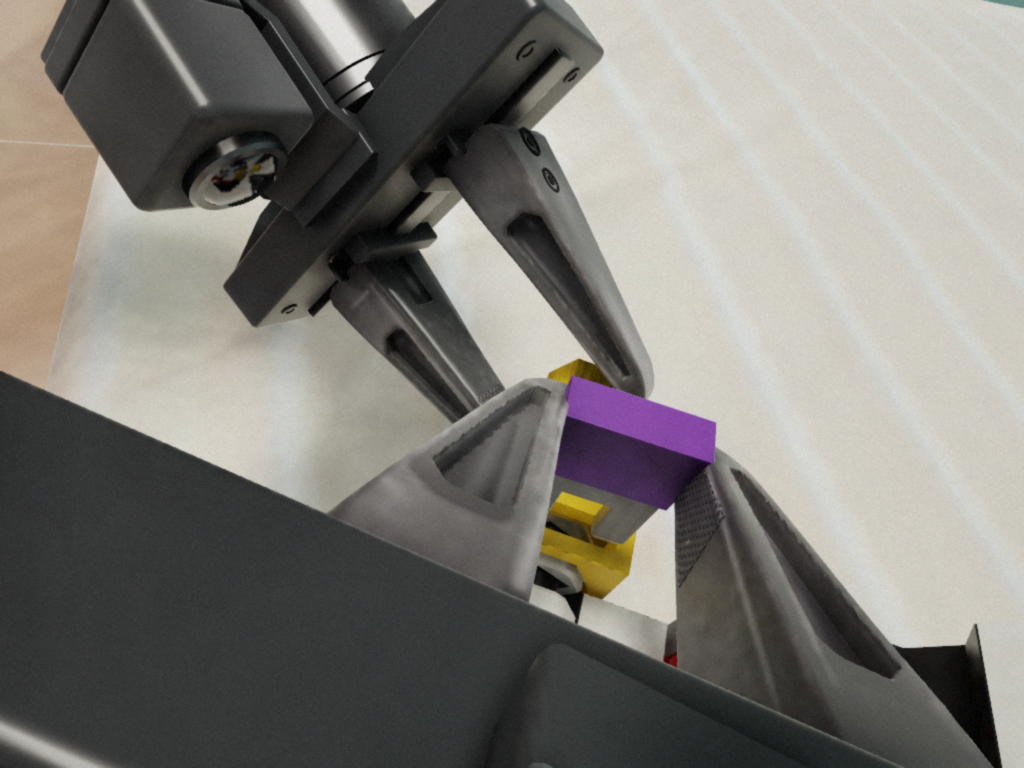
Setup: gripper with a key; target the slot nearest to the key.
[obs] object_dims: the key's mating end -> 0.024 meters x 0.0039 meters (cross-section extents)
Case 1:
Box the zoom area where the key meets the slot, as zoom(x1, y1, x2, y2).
zoom(450, 380, 680, 610)
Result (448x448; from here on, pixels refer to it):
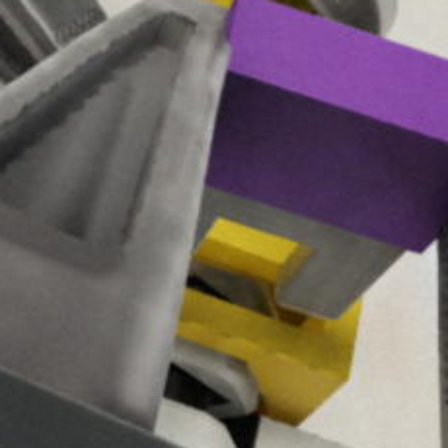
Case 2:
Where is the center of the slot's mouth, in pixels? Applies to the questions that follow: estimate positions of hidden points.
(223, 271)
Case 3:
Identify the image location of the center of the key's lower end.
(223, 280)
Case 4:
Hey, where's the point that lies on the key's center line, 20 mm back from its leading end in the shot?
(283, 198)
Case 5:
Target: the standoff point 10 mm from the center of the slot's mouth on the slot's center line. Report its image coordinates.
(251, 233)
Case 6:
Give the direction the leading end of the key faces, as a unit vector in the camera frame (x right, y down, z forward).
[-0.21, 0.55, 0.80]
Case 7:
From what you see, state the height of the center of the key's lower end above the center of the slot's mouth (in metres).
0.0050
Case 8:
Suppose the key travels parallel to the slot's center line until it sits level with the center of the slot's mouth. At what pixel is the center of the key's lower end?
(210, 298)
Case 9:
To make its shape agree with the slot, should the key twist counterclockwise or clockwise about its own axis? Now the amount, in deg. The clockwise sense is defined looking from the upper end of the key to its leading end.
2° clockwise
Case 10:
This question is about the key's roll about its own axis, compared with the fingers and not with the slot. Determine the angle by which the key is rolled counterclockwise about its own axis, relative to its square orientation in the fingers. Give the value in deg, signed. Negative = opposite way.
7
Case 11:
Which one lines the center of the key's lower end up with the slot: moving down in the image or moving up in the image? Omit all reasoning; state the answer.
up
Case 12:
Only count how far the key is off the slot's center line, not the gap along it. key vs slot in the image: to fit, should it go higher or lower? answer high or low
high
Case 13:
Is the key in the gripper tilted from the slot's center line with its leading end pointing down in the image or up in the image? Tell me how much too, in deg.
1° up
